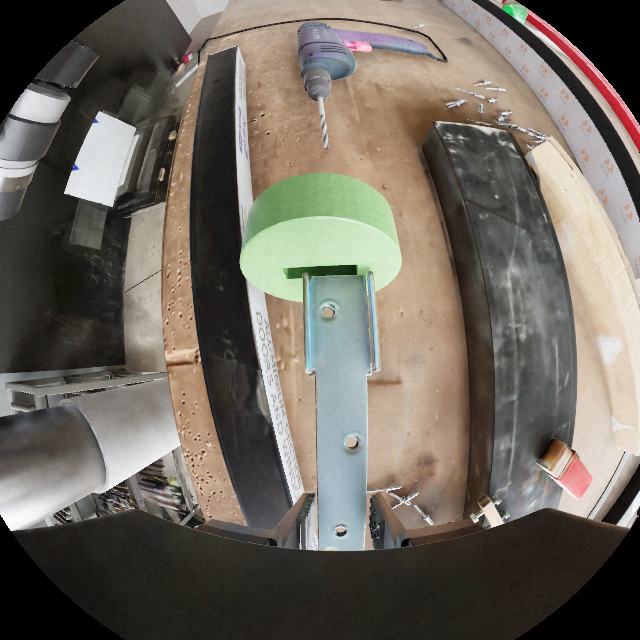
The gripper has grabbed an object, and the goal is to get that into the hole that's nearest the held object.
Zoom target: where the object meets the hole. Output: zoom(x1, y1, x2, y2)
zoom(160, 160, 500, 500)
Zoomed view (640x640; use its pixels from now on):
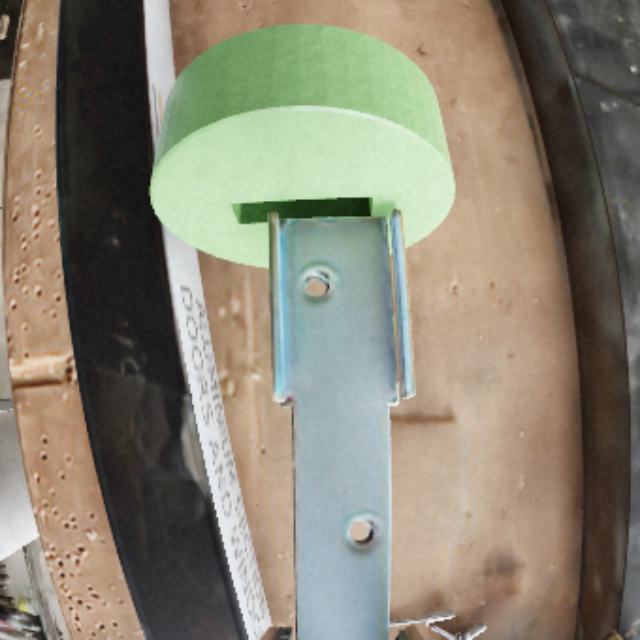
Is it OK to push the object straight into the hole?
No. Tilt the object's tail end 5° toward the viewer, pivoting on its leading end. Shift the object 9.5 mm to the left. Then push it straight in.
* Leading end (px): (334, 214)
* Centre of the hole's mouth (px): (302, 210)
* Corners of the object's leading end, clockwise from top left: (267, 210), (400, 204), (396, 219), (271, 224)
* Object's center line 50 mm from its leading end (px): (341, 382)
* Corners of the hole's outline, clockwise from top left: (230, 203), (373, 196), (371, 218), (238, 224)
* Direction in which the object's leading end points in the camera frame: [-0.02, -0.96, 0.26]
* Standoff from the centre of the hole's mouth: 2.2 mm
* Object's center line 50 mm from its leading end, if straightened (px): (340, 380)
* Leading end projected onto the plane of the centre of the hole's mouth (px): (333, 208)
